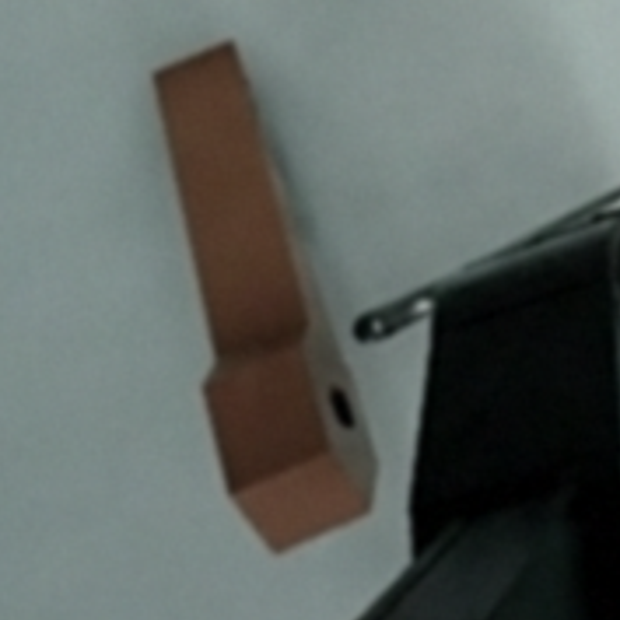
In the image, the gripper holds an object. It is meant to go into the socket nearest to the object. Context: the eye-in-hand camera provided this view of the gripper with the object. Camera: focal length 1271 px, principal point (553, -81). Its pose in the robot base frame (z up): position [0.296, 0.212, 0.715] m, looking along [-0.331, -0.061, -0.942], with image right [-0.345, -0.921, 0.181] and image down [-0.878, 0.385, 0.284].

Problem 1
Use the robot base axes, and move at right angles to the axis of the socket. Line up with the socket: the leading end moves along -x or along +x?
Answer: -x
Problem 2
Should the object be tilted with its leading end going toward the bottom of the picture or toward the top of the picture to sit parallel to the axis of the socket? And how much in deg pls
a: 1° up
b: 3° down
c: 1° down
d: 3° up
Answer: d
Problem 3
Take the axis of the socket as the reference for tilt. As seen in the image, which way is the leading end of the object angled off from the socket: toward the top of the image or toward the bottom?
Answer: bottom
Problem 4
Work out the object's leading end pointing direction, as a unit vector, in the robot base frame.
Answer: [-0.05, 1.00, 0.02]
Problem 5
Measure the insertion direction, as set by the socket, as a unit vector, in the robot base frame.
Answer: [0.00, 1.00, 0.00]
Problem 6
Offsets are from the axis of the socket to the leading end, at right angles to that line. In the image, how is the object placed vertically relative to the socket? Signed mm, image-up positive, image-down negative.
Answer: +9.2 mm
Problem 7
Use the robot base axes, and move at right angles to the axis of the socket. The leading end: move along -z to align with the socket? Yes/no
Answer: No
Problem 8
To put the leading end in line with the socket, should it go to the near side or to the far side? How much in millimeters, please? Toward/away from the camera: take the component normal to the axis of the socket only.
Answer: Unclear from this view: probably between 7.0 mm to the near side and 3.0 mm to the far side. I'd look again from closer, or from another side.
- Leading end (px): (355, 336)
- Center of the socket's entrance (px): (341, 406)
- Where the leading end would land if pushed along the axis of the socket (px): (324, 349)
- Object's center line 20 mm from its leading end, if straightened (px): (469, 286)
